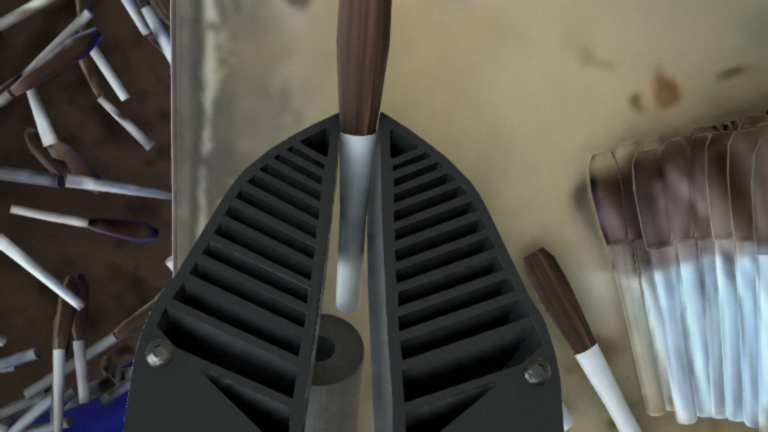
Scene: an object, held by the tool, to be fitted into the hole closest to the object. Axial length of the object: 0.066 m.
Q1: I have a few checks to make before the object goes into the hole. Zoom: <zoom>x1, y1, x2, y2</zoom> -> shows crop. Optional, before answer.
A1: <zoom>240, 100, 500, 360</zoom>
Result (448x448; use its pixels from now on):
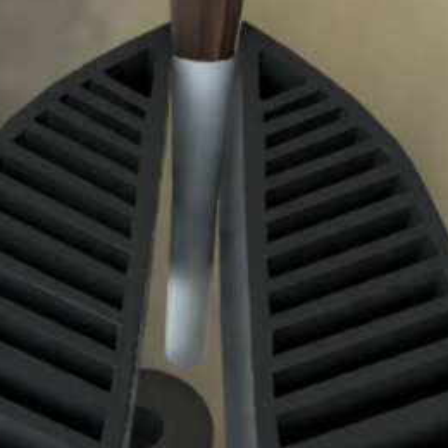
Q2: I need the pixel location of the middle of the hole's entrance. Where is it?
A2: (136, 428)
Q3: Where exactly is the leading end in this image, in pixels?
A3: (185, 352)
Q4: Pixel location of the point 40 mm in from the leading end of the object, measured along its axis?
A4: (202, 52)
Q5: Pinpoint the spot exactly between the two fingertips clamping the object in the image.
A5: (198, 109)
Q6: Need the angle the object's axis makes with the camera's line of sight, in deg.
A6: 43 deg
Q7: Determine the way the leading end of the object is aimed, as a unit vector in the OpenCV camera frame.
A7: [-0.06, 0.75, 0.66]
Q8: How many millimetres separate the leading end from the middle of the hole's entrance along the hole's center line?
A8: 2.6 mm
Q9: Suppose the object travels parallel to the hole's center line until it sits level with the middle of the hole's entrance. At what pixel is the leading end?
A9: (185, 367)
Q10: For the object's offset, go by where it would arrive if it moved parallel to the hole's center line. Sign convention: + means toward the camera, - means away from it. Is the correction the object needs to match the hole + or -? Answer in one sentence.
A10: The correction is +.
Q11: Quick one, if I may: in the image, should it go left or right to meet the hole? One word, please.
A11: left
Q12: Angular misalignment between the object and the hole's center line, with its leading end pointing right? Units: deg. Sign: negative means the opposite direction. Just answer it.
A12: 0
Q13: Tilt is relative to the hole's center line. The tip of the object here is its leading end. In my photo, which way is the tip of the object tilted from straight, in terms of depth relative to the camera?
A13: Toward the camera
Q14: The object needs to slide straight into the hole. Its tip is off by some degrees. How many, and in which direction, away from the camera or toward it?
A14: 3 degrees, toward the camera.
